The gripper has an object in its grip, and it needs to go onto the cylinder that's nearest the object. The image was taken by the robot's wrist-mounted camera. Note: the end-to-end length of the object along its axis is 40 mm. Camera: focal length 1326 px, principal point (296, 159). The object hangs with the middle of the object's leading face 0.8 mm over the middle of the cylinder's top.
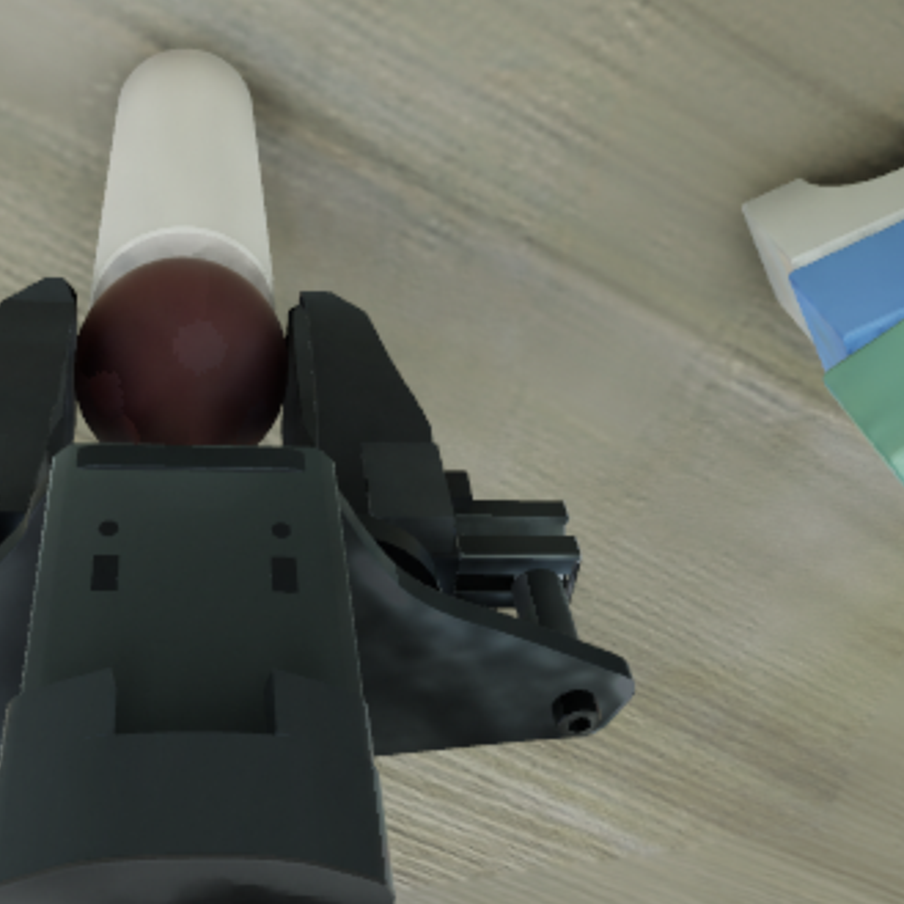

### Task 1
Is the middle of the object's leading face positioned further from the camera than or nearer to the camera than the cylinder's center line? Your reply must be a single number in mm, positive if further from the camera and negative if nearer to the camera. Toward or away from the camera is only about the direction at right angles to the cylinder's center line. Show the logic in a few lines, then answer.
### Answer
Leading end at (182, 336), cylinder at (182, 315)
Gap along the axis ≈ 0.8 mm
Pushed straight on, it lands at (182, 333)
Its miss has a component of 18.2 px further from the camera
Scale that way ≈ 5.57 px/mm
Offset = 18.2 / 5.57 = 3.3 mm
Answer: 3.3
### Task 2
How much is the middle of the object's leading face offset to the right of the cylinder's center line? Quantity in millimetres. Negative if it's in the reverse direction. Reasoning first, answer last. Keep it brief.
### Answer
Leading end at (182, 336), cylinder at (182, 315)
Gap along the axis ≈ 0.8 mm
Pushed straight on, it lands at (182, 333)
Its miss has a component of 0.3 px to the left
Scale that way ≈ 6.39 px/mm
Offset = 0.3 / 6.39 = 0.0 mm
Answer: 0.0
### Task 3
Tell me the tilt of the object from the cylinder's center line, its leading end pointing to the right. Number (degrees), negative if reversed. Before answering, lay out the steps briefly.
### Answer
Leading end at (182, 336)
20 mm back along its center line: (181, 404)
If it were straight, that would be at (181, 407)
The difference has a component of 0.3 px to the left
At about 7.02 px/mm, that's 0.3 / 7.02 = 0.0 mm
Its tail end leans asin(0.0 / 20) = 0° that way
Answer: 0
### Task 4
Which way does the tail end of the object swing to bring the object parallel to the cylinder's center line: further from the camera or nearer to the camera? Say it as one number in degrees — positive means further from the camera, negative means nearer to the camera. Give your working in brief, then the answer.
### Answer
Leading end at (182, 336)
20 mm back along its center line: (181, 404)
If it were straight, that would be at (181, 407)
The difference has a component of 2.4 px nearer to the camera
At about 5.96 px/mm, that's 2.4 / 5.96 = 0.4 mm
Its tail end leans asin(0.4 / 20) = 1° that way, so its leading end points further from the camera
Answer: 1
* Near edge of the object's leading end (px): (183, 252)
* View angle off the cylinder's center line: 29°
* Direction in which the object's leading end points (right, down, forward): [-0.07, -0.37, 0.93]
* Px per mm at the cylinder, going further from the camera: 5.6
